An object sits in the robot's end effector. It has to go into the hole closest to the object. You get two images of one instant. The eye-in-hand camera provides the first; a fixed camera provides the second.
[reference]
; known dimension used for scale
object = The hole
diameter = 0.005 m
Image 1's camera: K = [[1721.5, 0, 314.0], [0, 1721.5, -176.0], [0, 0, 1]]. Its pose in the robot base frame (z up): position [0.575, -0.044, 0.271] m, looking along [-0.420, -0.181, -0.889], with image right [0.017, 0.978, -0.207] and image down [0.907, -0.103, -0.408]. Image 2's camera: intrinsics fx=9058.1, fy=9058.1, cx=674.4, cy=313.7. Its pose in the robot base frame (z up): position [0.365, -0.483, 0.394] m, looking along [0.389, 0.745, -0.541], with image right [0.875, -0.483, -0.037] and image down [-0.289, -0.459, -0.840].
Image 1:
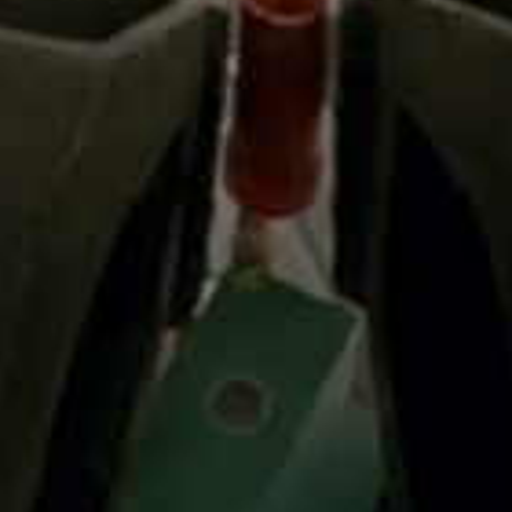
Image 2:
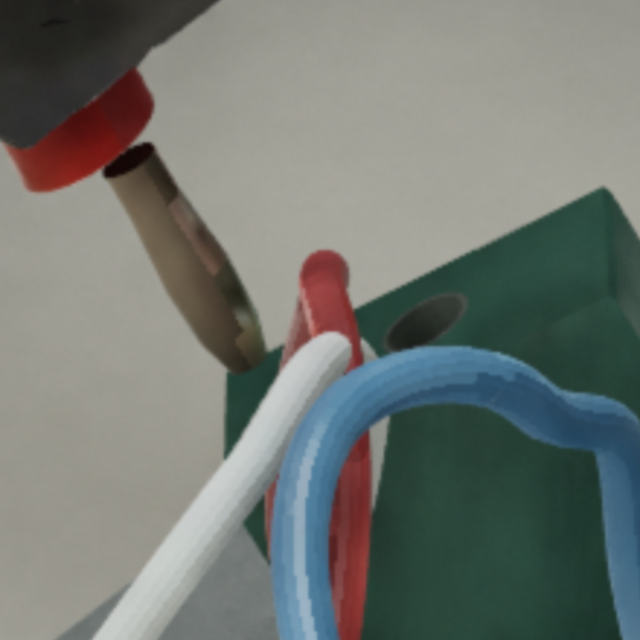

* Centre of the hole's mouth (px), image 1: [238, 403]
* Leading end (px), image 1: [248, 281]
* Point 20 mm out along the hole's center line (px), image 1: [246, 288]
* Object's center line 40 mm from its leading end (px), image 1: [271, 31]
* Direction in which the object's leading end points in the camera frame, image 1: [-0.07, 0.68, 0.73]
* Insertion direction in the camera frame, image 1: [-0.07, 0.72, 0.70]
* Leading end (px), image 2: [248, 362]
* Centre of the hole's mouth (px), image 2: [424, 323]
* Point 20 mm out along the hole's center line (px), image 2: [255, 52]
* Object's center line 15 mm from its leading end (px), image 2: [129, 151]
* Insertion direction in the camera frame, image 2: [0.47, 0.77, 0.43]
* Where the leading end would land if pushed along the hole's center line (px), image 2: [287, 422]
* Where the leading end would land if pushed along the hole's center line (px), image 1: [246, 306]
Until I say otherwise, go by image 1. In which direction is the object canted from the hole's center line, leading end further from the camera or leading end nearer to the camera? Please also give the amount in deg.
Further, 3°
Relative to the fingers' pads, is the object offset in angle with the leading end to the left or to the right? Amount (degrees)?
Left, 1°
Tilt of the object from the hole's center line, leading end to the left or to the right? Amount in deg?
0°
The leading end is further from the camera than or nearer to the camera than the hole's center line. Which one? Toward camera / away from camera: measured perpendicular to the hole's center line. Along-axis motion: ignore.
Further
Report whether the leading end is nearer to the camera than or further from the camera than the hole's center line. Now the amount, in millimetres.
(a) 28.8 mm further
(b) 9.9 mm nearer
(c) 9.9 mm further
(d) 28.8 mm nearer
c
